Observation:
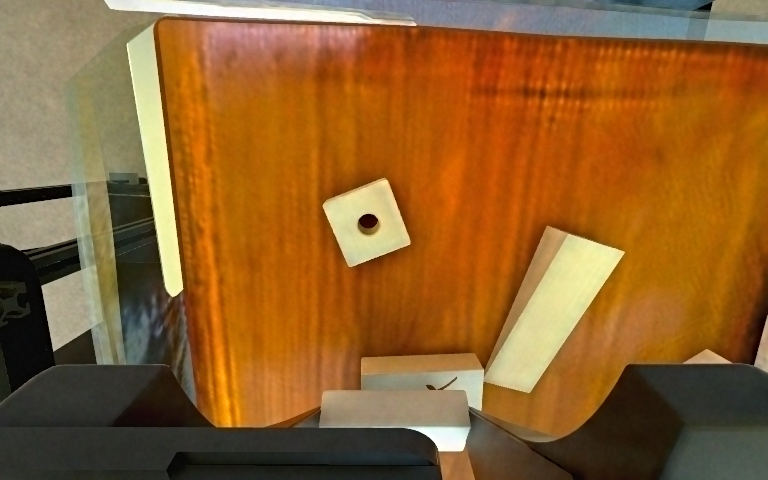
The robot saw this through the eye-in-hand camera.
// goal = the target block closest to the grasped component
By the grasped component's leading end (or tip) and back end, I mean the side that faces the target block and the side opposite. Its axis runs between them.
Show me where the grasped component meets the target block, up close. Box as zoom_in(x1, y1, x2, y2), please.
zoom_in(210, 160, 530, 480)
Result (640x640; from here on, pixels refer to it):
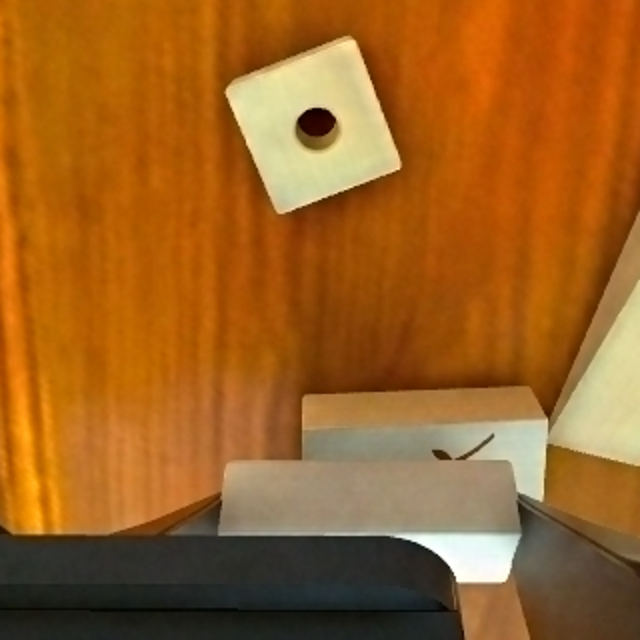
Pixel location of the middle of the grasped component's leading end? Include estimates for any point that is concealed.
[368, 488]
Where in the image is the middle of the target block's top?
[425, 475]
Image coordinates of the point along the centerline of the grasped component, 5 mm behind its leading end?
[368, 510]
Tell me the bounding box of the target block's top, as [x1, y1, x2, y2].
[300, 417, 550, 532]
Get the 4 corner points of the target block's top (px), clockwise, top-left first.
[300, 428], [550, 417], [543, 520], [303, 532]
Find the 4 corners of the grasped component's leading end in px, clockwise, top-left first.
[224, 458], [512, 457], [496, 514], [241, 514]
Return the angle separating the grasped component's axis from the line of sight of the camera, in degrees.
67 degrees
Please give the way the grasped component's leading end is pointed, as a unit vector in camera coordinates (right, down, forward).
[0.01, -0.65, 0.76]
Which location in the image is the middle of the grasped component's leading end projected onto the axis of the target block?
[434, 512]
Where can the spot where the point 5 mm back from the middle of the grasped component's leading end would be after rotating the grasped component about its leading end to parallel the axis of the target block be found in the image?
[370, 504]
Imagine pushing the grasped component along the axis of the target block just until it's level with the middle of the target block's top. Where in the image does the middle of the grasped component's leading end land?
[364, 452]
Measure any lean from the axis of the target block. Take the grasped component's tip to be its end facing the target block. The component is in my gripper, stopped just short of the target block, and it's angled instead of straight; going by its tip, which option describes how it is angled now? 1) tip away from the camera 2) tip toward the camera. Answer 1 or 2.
2
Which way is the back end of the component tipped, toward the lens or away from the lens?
Away from the lens
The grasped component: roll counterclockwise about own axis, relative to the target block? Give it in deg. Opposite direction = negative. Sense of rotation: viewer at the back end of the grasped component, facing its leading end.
+1
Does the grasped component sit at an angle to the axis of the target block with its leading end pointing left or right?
right
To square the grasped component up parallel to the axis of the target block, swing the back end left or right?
right
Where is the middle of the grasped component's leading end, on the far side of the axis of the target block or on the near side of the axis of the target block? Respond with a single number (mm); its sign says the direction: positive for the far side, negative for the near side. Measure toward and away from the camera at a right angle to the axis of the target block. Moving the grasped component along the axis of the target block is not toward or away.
-9.6
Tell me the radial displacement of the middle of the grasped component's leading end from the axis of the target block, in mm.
16.9 mm
